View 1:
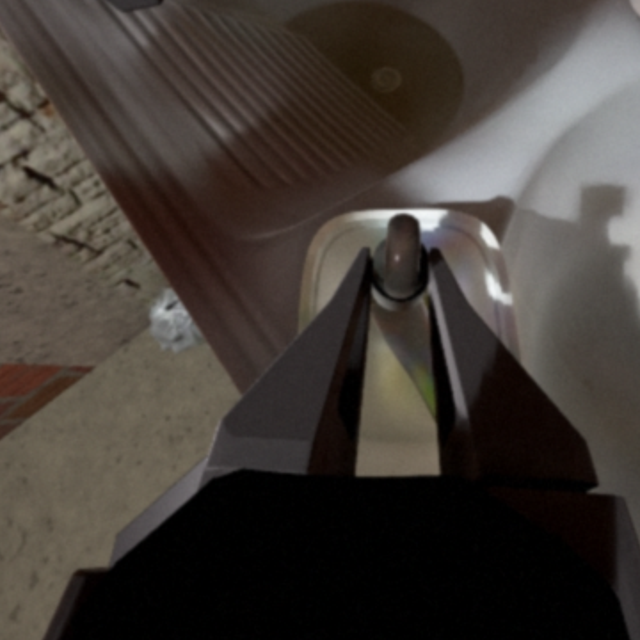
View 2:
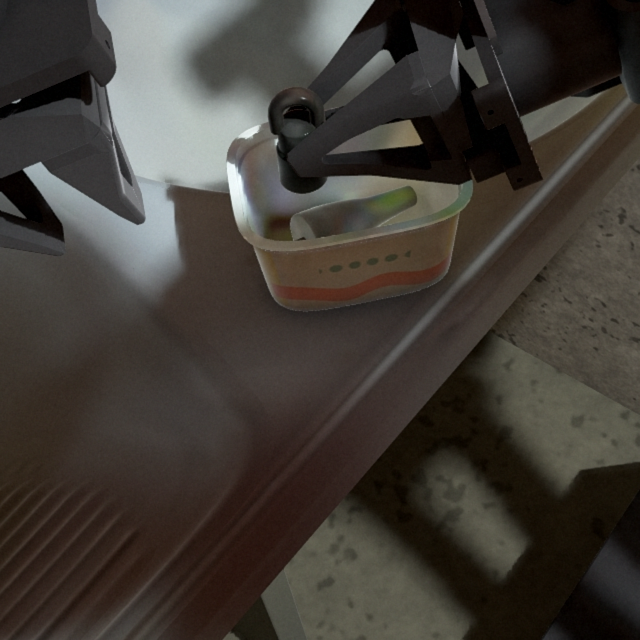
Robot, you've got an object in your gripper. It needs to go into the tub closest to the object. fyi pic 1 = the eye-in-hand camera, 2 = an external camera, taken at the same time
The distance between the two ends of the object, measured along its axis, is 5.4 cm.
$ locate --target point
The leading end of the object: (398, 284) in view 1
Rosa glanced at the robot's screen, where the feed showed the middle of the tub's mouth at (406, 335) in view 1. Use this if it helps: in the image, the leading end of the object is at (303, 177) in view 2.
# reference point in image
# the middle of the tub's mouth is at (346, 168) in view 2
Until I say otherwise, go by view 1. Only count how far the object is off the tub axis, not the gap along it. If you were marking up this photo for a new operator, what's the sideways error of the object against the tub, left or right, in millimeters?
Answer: Left, 2.8 mm
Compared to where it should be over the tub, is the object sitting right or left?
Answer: left
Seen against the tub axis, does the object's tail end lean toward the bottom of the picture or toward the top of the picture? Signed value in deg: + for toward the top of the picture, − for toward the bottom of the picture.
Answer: -1
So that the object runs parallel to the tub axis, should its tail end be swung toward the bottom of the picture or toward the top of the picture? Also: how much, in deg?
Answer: Up, 1°
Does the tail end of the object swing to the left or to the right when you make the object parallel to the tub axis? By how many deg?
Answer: 0°
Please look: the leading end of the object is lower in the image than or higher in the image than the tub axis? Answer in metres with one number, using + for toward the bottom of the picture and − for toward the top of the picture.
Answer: -0.0212
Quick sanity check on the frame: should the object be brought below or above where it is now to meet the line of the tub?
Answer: Below
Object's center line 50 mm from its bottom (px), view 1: (403, 243)
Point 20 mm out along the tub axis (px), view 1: (409, 329)
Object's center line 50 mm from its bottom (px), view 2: (294, 96)
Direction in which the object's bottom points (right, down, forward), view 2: [0.07, 0.58, 0.81]
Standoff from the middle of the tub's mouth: 0.0023 m
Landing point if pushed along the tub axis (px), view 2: (304, 180)
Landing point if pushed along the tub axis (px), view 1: (398, 285)
